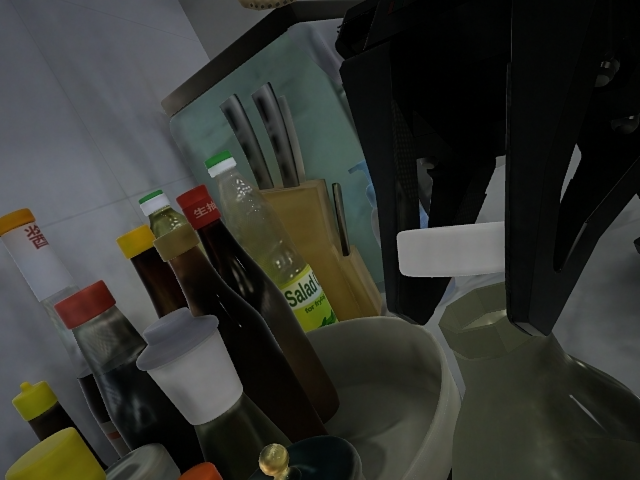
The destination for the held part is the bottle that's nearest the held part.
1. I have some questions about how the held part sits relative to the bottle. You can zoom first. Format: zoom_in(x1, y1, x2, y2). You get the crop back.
zoom_in(350, 190, 590, 430)
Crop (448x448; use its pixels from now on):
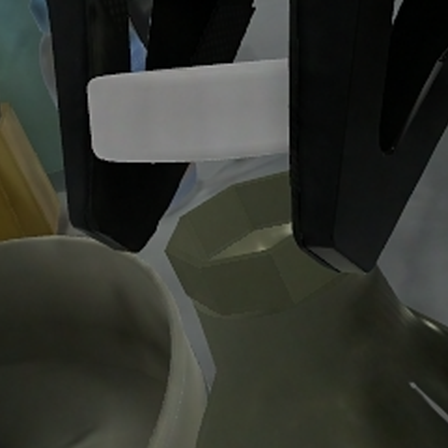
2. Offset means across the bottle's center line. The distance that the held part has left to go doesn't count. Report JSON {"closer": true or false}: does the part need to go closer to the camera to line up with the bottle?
{"closer": false}
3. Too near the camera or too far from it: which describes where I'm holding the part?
Too near the camera.
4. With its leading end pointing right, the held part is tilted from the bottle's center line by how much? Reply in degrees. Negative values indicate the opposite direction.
-19.5
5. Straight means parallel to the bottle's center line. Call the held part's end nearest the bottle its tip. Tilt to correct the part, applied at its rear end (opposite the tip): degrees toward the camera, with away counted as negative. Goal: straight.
14.0°
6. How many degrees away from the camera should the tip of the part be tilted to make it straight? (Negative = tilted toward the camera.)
14.0°
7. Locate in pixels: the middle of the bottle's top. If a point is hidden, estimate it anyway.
[249, 215]
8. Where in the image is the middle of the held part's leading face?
[206, 150]
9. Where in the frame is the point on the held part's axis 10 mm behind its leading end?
[200, 79]
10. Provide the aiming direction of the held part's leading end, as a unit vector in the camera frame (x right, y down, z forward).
[0.10, 1.00, 0.02]
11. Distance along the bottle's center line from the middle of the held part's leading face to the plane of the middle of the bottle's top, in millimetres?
12.4 mm
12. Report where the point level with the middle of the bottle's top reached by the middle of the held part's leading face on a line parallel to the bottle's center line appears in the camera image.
[242, 225]
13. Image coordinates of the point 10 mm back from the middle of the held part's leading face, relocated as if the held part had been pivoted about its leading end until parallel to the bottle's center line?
[176, 87]
